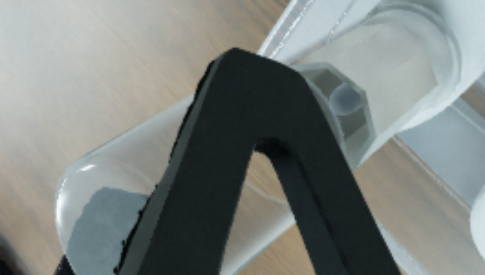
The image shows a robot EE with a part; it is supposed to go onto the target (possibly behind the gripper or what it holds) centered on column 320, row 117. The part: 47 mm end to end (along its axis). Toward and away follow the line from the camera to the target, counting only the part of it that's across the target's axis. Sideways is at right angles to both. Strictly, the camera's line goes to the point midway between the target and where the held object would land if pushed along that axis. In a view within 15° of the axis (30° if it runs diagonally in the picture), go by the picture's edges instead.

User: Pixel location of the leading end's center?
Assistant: (275, 134)
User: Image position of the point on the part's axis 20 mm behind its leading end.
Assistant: (217, 175)
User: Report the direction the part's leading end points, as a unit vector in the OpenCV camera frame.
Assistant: [0.58, -0.29, 0.76]
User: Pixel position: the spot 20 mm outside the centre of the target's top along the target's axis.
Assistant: (269, 153)
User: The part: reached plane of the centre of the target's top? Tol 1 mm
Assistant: No
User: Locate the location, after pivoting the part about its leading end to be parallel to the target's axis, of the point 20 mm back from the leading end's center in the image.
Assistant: (216, 174)
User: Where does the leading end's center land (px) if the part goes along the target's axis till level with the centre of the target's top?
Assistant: (305, 114)
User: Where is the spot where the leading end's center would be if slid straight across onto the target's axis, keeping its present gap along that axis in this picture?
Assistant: (291, 138)
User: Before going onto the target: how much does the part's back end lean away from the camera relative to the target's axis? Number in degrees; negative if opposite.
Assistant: 0
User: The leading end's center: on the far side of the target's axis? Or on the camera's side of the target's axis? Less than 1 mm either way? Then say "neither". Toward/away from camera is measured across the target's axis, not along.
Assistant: Far side
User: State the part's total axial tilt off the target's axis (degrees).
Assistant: 1
